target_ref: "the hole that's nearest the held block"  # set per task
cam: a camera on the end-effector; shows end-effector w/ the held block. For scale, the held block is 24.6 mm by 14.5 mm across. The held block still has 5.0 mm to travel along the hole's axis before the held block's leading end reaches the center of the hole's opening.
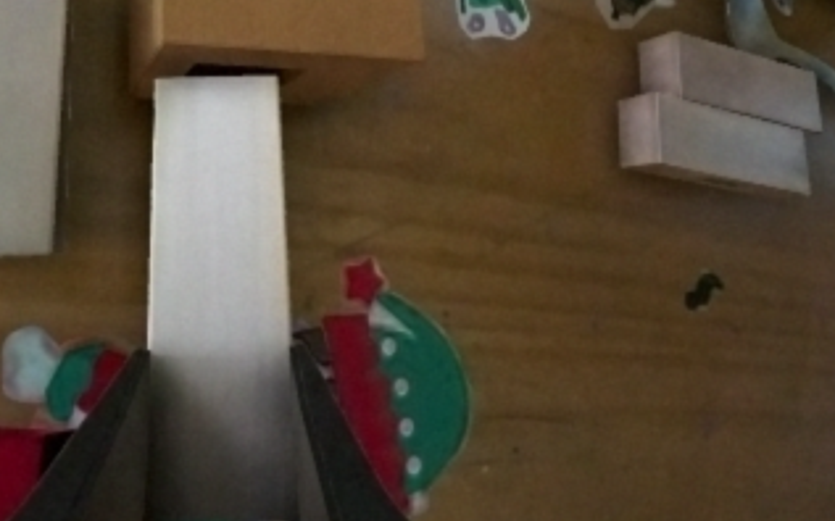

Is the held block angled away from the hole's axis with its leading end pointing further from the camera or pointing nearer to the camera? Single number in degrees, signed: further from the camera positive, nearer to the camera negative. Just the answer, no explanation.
8.9

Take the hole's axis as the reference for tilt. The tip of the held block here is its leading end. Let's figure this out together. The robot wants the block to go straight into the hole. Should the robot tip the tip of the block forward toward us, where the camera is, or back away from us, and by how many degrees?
Forward toward us, 8.9 degrees.

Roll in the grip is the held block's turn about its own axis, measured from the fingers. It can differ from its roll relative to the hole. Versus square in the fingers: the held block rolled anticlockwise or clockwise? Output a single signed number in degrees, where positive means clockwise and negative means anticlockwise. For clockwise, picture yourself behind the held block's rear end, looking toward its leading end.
1.3

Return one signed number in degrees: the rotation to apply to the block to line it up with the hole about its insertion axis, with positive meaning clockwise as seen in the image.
17.2

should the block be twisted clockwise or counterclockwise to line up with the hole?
clockwise

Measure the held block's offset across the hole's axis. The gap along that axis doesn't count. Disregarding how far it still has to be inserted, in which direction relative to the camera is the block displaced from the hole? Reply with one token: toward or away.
toward

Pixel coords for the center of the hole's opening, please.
(242, 75)

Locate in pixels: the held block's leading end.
(217, 88)

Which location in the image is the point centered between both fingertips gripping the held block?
(214, 357)

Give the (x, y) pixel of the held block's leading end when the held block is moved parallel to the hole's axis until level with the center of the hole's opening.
(217, 65)

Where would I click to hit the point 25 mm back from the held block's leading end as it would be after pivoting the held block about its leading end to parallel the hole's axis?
(220, 209)
